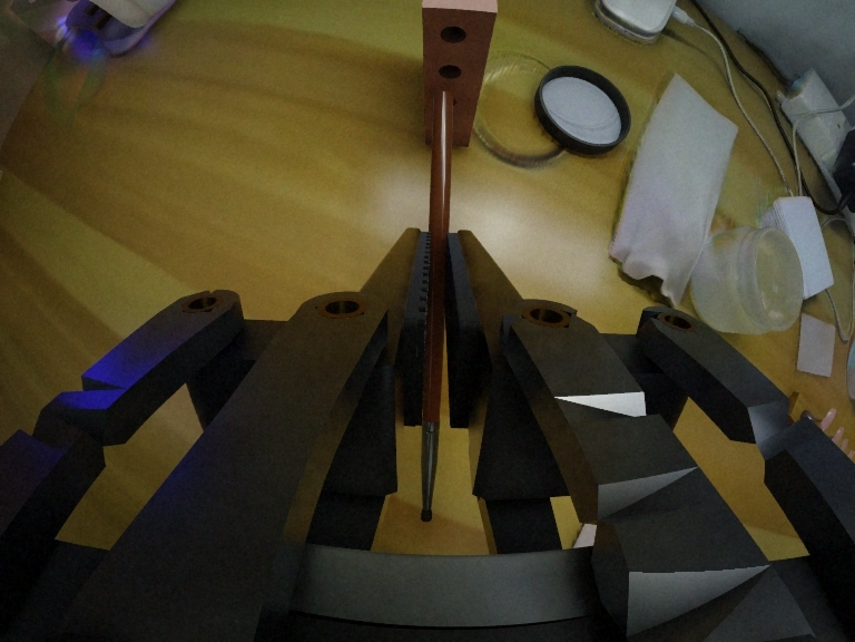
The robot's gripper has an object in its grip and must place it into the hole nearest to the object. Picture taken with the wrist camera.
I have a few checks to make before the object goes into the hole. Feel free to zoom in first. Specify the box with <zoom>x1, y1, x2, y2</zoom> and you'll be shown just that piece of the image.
<zoom>380, 50, 500, 170</zoom>
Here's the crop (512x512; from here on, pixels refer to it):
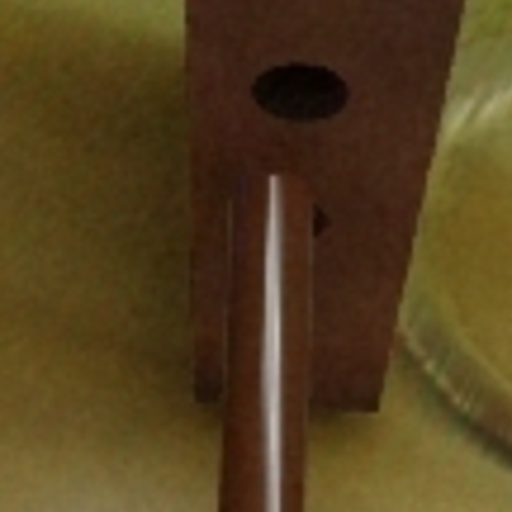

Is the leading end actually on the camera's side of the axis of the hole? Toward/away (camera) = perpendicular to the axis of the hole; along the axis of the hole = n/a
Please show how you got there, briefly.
Leading end at [272, 185], hole at [300, 93]
Gap along the axis ≈ 8.0 mm
Pushed straight in, it lands at [276, 111]
Its miss has a component of 19.4 px away from the camera
Scale that way ≈ 7.38 px/mm
Offset = 19.4 / 7.38 = 2.6 mm
=> No

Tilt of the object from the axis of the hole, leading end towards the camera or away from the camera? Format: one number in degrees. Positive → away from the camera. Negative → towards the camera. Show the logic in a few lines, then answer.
If it were straight, the object would be seen about 54° from end-on
It's seen about 61° from end-on
Its rear end leans 61 - 54 = 7° away from the camera, so its leading end points towards the camera
=> -7

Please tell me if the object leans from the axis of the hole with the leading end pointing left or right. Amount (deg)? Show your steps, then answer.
Leading end at [272, 185]
20 mm back along its center line: [264, 410]
If it were straight, that would be at [261, 396]
The difference has a component of 4.0 px right
At about 13.4 px/mm, that's 4.0 / 13.4 = 0.3 mm
Its rear end leans asin(0.3 / 20) = 1° that way, so its leading end points left
=> Left, 1°

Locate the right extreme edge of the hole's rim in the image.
[349, 96]

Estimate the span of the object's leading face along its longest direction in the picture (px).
83 px

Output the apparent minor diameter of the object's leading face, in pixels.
38 px

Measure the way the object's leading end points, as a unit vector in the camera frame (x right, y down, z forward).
[0.04, -0.99, -0.11]

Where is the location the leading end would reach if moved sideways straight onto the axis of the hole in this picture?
[297, 168]
